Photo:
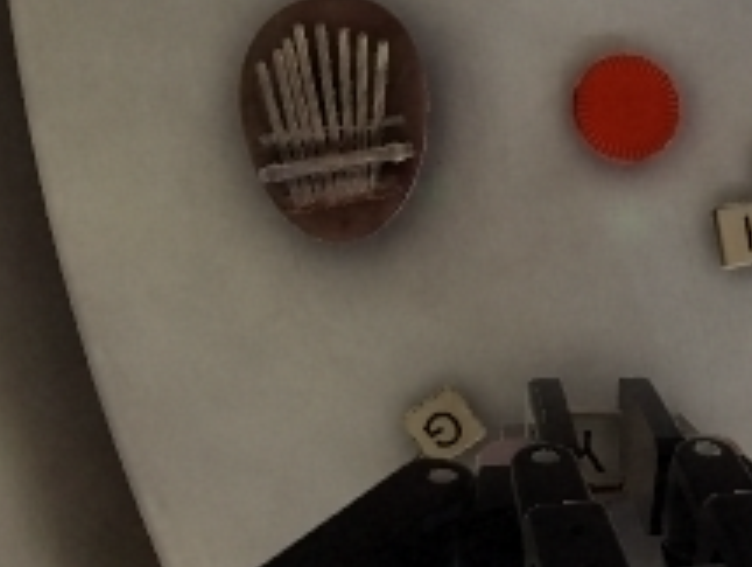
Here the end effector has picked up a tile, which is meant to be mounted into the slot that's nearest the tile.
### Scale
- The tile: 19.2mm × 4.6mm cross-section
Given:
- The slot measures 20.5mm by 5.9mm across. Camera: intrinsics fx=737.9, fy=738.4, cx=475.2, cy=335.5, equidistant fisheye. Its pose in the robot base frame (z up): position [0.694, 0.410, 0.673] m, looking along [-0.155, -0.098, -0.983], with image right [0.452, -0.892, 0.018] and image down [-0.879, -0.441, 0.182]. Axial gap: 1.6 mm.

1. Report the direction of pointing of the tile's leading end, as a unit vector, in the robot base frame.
[-0.88, -0.45, -0.13]

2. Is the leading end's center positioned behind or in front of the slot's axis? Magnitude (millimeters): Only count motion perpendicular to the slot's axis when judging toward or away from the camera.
Hard to tell from this view: probably between 2.0 mm in front and 8.0 mm behind. A closer look or another angle would help.

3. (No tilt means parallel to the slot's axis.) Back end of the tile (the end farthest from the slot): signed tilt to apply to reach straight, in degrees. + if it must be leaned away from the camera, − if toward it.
7°

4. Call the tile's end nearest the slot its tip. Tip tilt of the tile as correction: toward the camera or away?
As correction, the tip should be tilted 7° toward the camera.

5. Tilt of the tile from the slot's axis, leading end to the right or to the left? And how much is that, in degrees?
Left, 3°

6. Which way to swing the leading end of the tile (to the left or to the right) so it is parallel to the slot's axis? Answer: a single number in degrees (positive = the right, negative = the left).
3

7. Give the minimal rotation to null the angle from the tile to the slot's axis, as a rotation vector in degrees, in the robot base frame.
[-4, 6, 2]

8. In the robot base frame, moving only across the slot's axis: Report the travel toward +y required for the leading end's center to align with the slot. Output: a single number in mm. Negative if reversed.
-0.4

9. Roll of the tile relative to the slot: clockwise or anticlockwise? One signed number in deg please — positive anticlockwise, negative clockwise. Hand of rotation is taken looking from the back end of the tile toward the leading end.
-5
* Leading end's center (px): x=582, y=481
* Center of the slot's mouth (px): x=585, y=489
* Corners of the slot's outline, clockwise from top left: x=542, y=487, x=623, y=481, x=628, y=490, x=544, y=496
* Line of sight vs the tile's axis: 61°
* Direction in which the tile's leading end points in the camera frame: [0.00, 0.95, 0.30]
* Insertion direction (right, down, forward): [0.05, 0.98, 0.18]
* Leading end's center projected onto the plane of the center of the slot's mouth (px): x=582, y=487
